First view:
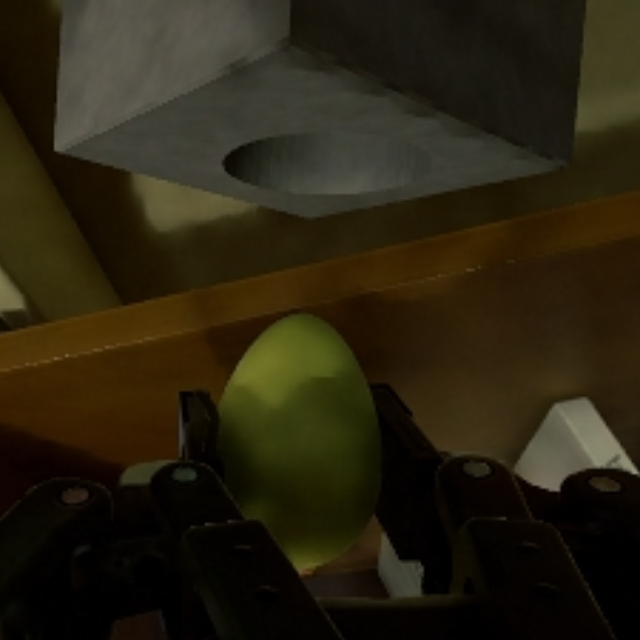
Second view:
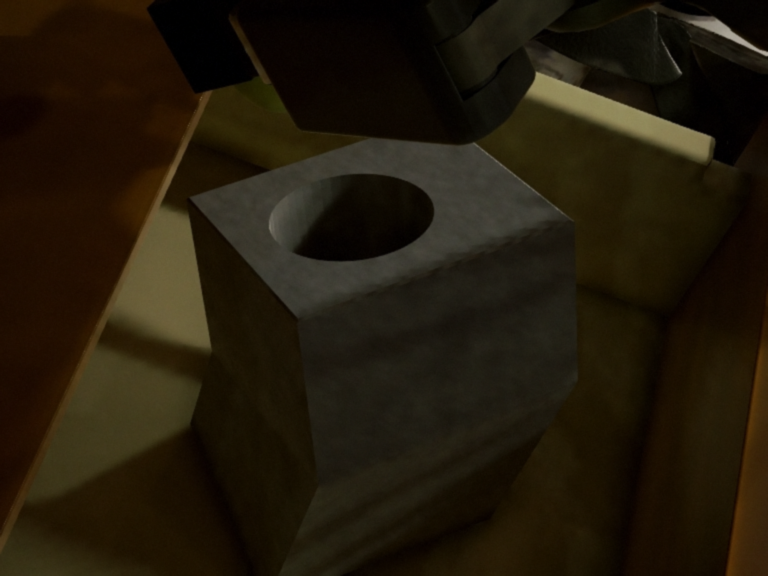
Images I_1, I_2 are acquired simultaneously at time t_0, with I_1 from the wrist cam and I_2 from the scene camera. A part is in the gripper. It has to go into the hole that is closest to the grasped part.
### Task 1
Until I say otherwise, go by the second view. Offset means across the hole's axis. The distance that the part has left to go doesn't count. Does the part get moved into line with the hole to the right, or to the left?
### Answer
right
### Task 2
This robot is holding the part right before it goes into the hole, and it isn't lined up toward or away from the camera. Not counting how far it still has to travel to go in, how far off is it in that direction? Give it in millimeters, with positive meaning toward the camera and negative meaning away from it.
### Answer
-7 mm
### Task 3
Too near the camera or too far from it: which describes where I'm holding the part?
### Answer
Too far from it.
